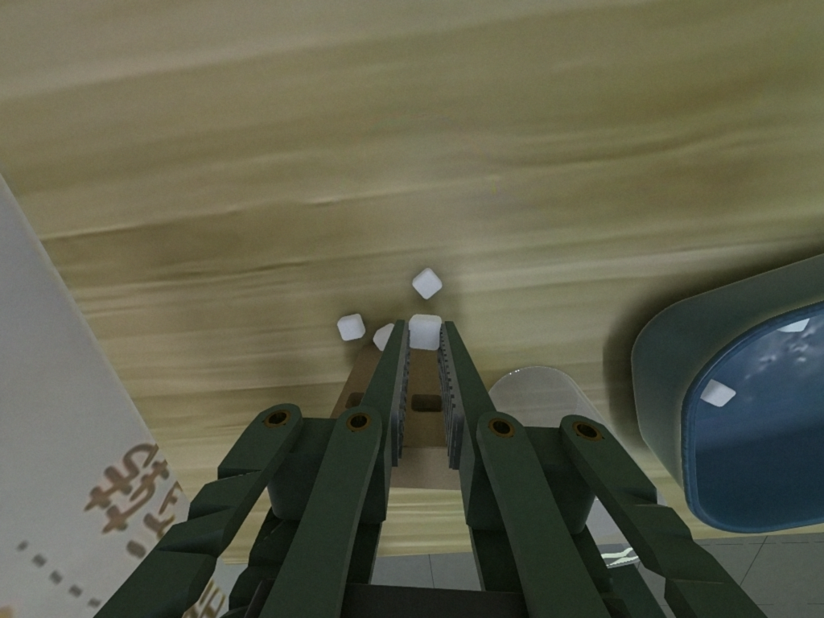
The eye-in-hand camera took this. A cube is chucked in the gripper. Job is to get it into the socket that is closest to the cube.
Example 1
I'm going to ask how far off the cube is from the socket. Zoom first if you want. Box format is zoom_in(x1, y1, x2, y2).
zoom_in(330, 280, 490, 440)
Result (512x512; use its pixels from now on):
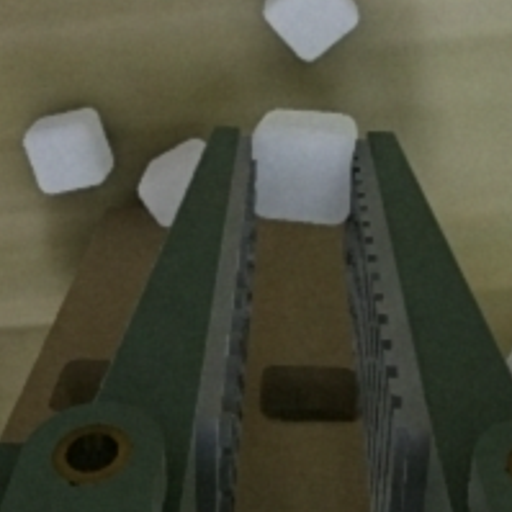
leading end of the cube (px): (302, 210)
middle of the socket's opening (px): (310, 392)
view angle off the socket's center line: 50.0°
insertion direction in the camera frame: [-0.01, 0.94, 0.34]
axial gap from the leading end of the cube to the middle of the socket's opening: 31.7 mm
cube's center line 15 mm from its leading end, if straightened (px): (305, 128)
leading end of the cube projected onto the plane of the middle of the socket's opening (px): (298, 365)

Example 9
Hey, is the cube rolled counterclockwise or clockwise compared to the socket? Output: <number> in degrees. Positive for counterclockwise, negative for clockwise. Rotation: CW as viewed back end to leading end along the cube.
-9.3

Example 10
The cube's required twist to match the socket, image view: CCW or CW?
CCW

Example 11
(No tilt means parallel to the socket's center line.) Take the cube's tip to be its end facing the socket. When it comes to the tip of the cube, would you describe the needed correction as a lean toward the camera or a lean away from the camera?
Away

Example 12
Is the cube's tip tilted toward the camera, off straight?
Yes.

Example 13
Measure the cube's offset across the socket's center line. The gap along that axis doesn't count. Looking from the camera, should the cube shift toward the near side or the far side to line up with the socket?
Near side

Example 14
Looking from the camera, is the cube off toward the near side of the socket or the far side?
Far side

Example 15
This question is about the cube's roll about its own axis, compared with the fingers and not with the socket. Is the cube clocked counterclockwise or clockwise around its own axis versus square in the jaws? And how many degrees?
clockwise, 9.5°

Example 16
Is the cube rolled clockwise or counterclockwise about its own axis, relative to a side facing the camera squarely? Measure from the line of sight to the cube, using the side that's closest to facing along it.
clockwise

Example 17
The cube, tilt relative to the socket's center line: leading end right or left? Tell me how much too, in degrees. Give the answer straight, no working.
left, 0.2°
